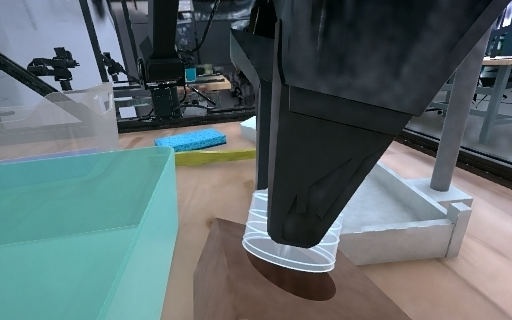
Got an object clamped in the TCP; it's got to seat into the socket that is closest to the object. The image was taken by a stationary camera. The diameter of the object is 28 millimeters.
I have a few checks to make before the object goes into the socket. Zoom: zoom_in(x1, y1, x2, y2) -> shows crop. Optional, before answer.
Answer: zoom_in(180, 120, 380, 320)
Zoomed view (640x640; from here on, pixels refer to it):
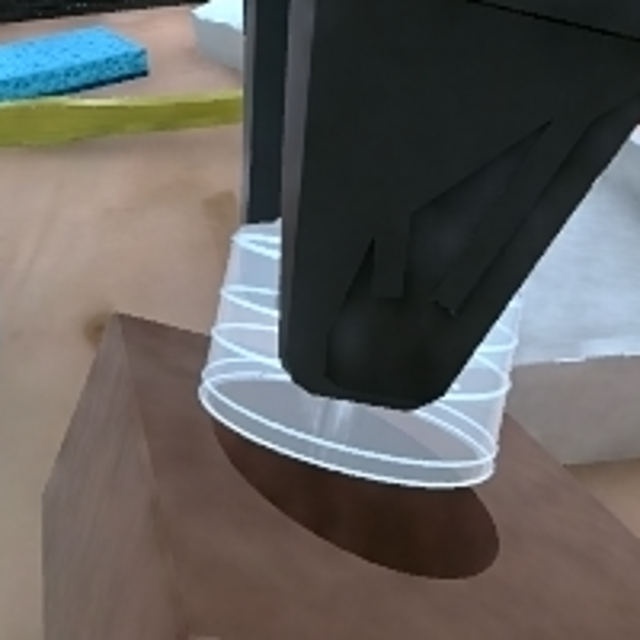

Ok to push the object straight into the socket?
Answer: No. Tilt the object's rear end 12° right and 7° closer to the camera, pivoting on its leading end. Shift the object 2 mm right and 2 mm farther from the camera. Then slide it straight in.
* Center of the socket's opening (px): (352, 464)
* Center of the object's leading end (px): (342, 424)
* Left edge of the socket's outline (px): (219, 394)
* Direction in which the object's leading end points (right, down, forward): [-0.21, 0.98, -0.07]
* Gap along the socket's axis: 4 mm
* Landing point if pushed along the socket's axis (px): (326, 460)
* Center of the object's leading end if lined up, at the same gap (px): (367, 428)
